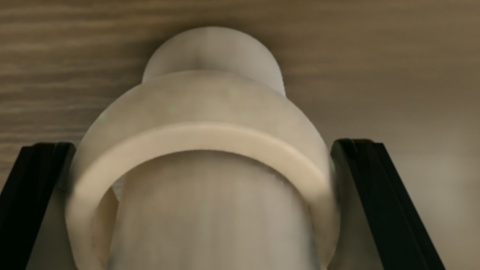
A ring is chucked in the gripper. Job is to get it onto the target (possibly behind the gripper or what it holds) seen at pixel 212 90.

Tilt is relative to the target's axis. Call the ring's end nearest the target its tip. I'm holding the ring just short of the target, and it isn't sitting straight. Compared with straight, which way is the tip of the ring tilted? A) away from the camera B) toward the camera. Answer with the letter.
A
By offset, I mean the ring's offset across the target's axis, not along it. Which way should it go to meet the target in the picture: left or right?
Right
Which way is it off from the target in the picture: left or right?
Left
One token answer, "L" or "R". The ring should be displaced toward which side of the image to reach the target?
R
